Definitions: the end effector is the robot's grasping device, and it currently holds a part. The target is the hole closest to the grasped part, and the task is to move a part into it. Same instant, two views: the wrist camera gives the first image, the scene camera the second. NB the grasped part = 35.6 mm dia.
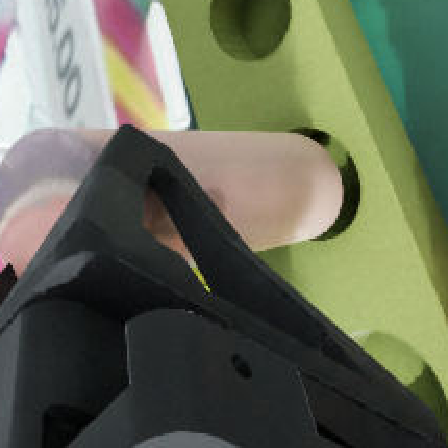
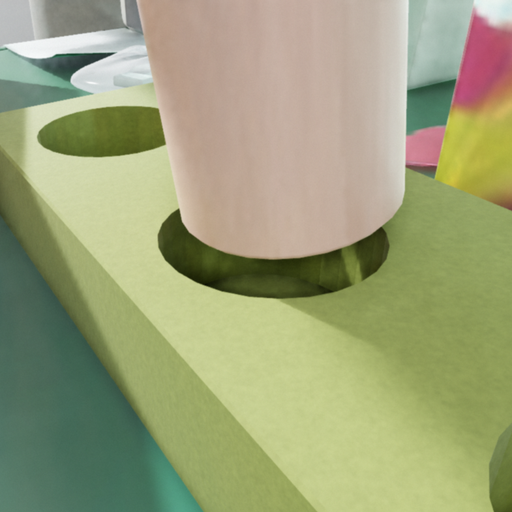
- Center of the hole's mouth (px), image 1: [309, 182]
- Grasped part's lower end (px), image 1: [292, 185]
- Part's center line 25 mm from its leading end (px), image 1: [260, 188]
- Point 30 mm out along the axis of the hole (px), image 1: [258, 186]
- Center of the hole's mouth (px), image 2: [269, 234]
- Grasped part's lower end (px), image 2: [287, 201]
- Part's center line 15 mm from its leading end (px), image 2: [279, 116]
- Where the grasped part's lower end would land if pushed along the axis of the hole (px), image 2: [286, 229]
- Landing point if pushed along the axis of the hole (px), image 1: [301, 184]
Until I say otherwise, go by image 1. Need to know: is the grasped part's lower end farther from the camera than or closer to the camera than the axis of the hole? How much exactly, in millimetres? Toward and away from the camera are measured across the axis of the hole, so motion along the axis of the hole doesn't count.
3 mm farther
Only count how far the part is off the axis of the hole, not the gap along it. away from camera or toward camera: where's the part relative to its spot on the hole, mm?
away from camera, 3 mm
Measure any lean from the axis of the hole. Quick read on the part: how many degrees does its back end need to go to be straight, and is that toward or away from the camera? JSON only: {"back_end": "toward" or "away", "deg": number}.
{"back_end": "away", "deg": 9}
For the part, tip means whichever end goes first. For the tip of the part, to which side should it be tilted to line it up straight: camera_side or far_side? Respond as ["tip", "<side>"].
["tip", "camera_side"]
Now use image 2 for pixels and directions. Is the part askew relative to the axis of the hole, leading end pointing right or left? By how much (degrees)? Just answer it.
8° right
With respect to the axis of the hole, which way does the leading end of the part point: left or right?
Right
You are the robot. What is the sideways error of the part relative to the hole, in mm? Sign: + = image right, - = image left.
+3 mm
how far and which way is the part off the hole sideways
3 mm right
